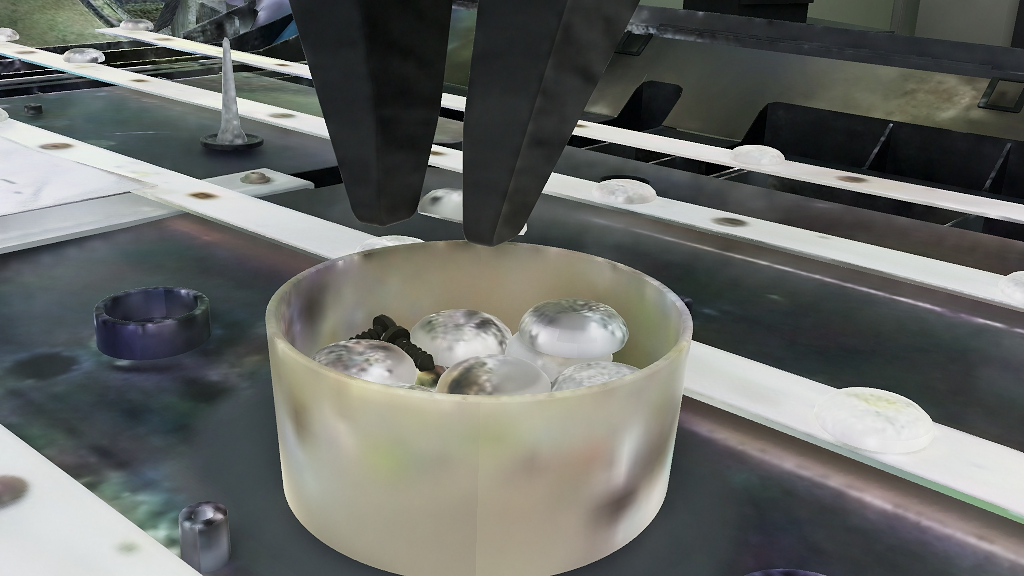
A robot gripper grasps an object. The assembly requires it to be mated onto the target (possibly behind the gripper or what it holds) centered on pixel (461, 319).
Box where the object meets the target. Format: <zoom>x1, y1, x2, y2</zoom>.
<zoom>370, 150, 630, 410</zoom>
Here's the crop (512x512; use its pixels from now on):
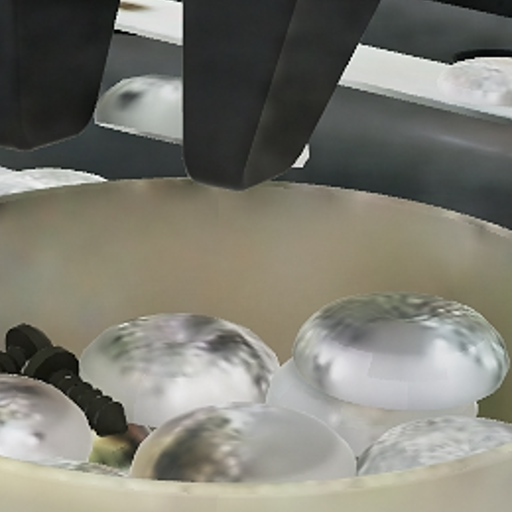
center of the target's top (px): [180, 332]
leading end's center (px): [198, 145]
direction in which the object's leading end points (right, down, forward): [-0.21, 0.98, 0.02]
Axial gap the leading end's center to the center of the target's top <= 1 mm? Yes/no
no
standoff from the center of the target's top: 0.0153 m
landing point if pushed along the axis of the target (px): [194, 342]
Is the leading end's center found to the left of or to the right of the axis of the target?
right
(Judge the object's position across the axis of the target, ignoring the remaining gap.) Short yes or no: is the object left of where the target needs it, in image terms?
No
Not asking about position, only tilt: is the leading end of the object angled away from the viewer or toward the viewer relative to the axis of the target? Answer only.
toward
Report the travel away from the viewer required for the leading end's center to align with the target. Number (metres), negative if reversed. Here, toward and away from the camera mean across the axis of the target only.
+0.0019
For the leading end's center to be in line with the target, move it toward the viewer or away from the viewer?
away
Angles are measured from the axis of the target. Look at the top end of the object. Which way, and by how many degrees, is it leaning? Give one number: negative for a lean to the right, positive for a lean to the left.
-11°
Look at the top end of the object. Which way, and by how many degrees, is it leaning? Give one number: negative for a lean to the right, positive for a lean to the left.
-11°
